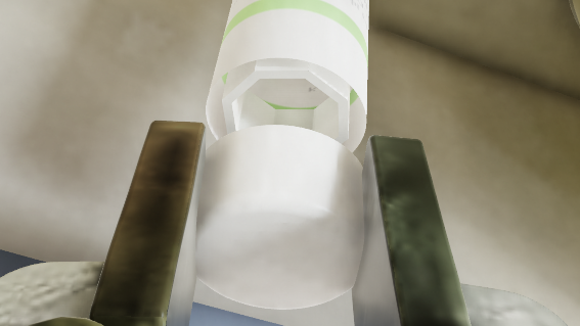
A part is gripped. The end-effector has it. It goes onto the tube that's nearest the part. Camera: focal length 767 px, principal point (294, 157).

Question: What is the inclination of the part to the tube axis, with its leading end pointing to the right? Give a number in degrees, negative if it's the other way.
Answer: -2
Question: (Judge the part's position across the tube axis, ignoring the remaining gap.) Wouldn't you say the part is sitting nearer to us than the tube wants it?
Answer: No
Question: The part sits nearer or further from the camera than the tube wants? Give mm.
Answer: Further, 4.4 mm.
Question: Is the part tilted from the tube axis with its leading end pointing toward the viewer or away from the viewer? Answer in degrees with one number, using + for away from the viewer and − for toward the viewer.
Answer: 0
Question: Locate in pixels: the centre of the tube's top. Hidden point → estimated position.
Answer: (285, 119)
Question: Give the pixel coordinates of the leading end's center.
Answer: (281, 185)
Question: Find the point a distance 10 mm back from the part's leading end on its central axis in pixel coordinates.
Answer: (277, 239)
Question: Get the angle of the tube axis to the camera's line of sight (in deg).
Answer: 42
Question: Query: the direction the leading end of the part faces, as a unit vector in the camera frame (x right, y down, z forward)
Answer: [0.04, -0.70, 0.71]
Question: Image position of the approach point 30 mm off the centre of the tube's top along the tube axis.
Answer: (266, 285)
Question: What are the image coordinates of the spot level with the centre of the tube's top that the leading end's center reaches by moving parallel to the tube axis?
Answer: (286, 141)
